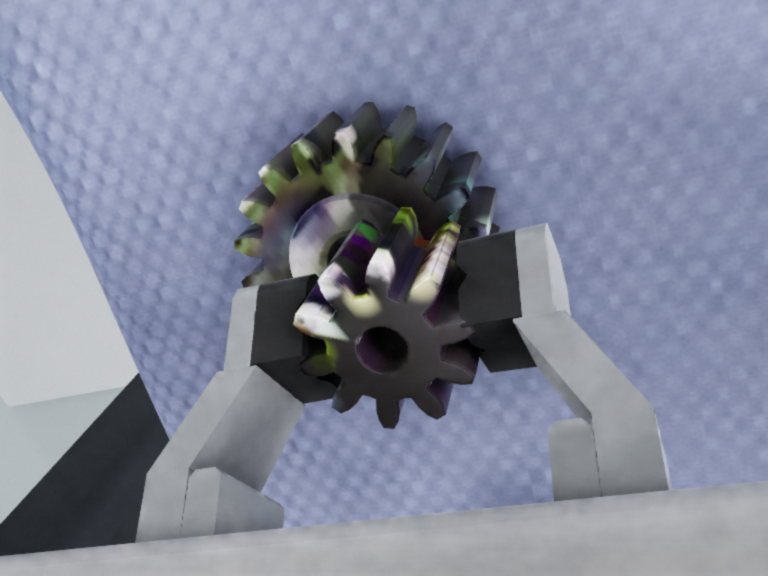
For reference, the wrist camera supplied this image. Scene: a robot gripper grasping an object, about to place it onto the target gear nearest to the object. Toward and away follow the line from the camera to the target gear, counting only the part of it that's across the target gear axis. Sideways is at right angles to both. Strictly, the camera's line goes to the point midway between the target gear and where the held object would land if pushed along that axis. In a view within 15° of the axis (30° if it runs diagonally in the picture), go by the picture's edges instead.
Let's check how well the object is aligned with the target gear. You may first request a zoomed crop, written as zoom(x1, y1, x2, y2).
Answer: zoom(240, 80, 650, 490)
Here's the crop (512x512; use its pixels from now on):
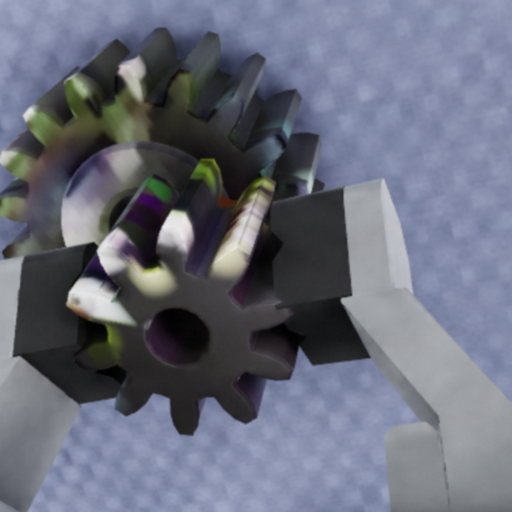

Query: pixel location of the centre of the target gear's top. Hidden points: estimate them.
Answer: [144, 231]

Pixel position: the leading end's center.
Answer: [213, 254]

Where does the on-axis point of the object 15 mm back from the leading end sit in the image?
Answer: [193, 300]

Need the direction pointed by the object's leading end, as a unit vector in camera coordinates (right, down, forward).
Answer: [0.21, -0.42, 0.88]

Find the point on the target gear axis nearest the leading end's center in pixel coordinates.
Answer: [140, 238]

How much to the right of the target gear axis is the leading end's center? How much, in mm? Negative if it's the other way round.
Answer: 10.7

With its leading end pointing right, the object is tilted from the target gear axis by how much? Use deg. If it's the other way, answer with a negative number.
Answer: 1

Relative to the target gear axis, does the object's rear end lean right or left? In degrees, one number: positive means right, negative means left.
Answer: -1
